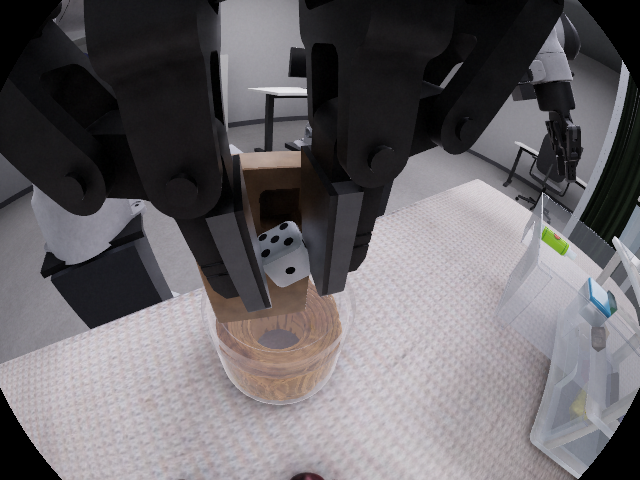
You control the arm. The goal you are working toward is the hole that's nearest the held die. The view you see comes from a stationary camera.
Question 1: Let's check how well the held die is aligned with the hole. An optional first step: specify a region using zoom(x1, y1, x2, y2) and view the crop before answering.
zoom(210, 160, 340, 290)
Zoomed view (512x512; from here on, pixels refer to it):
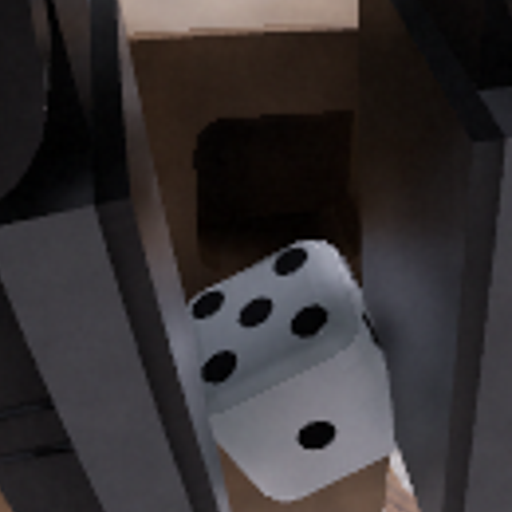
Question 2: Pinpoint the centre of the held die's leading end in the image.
(282, 314)
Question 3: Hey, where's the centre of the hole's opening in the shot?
(286, 195)
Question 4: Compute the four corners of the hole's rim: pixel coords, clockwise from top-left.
(193, 120), (381, 109), (368, 261), (199, 277)
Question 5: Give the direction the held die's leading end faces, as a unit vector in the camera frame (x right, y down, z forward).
[-0.29, -0.62, 0.73]
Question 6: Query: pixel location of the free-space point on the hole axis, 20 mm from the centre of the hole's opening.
(336, 343)
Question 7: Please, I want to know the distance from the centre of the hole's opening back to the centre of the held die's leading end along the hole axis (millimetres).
4 mm
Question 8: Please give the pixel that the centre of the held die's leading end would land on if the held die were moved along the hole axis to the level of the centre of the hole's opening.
(273, 285)
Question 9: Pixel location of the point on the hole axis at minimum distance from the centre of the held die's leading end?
(295, 223)
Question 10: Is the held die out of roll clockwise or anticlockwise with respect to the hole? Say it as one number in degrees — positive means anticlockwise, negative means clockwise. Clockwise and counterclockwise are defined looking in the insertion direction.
27.5
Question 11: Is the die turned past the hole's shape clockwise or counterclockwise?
counterclockwise
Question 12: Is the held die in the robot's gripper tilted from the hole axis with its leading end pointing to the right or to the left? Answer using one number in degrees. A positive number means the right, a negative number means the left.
0.1
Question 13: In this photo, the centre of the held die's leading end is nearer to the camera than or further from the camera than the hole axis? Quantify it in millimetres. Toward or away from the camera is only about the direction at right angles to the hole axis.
Further, 9 mm
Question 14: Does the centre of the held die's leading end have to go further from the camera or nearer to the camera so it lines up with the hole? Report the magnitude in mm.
Nearer, 9 mm
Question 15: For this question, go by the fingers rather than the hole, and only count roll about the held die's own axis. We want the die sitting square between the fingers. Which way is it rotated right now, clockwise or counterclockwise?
Right now it's rotated counterclockwise, by 20.7°.
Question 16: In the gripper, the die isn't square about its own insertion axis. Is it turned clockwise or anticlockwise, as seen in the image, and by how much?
anticlockwise, 20.7°
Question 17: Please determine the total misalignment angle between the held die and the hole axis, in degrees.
0.5°
